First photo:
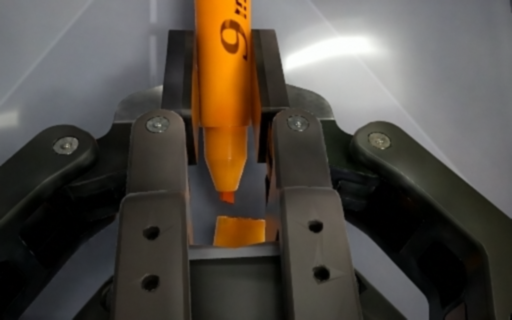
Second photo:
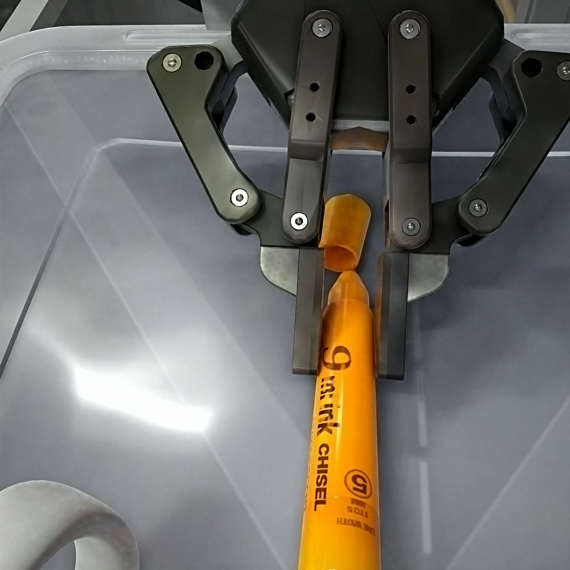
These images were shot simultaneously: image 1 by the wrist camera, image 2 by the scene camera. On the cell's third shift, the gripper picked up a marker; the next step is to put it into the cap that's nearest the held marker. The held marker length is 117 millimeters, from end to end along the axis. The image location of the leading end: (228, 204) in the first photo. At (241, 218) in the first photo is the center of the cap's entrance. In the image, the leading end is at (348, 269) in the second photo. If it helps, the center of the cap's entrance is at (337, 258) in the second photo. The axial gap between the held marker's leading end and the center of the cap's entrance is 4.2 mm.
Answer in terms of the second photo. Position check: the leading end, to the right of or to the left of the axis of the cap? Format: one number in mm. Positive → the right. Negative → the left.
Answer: 4.8
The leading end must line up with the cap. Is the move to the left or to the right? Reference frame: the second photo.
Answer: Left
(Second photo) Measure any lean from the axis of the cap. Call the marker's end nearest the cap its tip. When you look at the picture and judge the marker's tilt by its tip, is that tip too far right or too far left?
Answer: The tip is too far left.
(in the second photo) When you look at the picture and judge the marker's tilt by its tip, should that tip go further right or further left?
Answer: The tip should go further right.
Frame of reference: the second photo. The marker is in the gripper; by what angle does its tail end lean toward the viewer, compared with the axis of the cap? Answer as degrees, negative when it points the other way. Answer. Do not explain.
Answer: 13
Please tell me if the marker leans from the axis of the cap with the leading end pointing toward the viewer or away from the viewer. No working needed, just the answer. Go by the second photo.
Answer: Away
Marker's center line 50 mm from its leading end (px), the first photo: (225, 51)
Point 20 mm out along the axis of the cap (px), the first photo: (246, 158)
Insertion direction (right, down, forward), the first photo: [-0.09, 0.99, -0.12]
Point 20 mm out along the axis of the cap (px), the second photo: (327, 301)
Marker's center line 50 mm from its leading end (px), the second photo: (344, 371)
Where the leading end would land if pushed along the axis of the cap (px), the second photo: (350, 261)
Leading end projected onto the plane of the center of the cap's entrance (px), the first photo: (227, 217)
